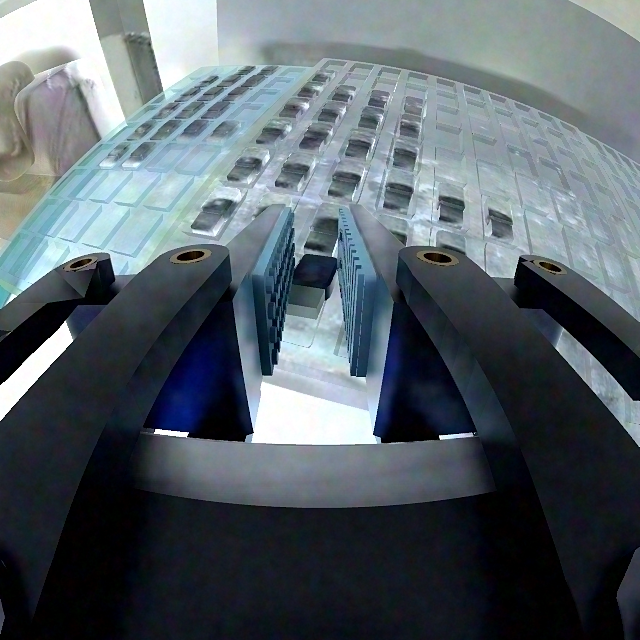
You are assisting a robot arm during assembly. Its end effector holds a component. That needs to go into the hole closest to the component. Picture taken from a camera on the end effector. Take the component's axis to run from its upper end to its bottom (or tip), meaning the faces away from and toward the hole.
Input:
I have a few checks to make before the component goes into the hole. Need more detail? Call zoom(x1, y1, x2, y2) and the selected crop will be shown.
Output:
zoom(230, 220, 420, 410)
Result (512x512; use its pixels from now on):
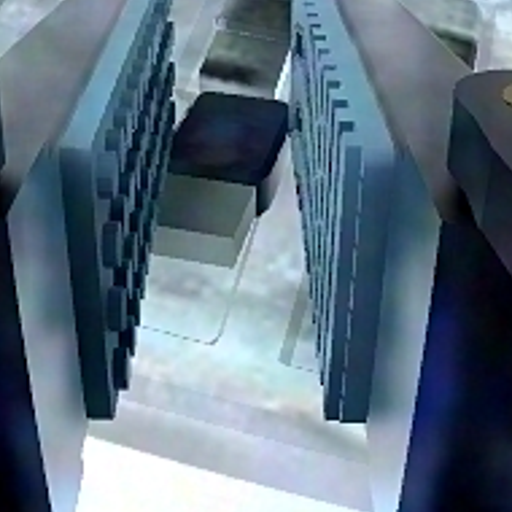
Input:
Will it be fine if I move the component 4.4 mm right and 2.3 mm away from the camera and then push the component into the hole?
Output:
No. That move goes the wrong way. Tilt the component's upper end 20° toward the camera, pivoting on its bottom. Shift the component 4.4 mm left and 2.3 mm away from the camera. Then guide it straight in.
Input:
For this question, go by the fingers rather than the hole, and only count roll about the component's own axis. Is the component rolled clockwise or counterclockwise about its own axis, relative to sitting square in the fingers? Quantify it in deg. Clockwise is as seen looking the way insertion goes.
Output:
clockwise, 15°
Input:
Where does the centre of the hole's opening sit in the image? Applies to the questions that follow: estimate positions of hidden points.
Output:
(185, 215)
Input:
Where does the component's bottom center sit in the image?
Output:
(218, 196)
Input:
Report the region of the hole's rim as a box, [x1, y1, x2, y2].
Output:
[73, 106, 287, 345]
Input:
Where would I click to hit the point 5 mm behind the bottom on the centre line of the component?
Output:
(217, 163)
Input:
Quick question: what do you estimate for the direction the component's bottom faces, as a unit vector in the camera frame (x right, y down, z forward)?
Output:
[0.00, 0.75, 0.66]
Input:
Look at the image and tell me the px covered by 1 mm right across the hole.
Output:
7.4
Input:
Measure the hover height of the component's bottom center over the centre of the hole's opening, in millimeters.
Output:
7.7 mm
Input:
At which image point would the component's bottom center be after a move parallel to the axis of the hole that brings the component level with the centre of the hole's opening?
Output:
(219, 228)
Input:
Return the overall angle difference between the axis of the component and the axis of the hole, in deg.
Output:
20°
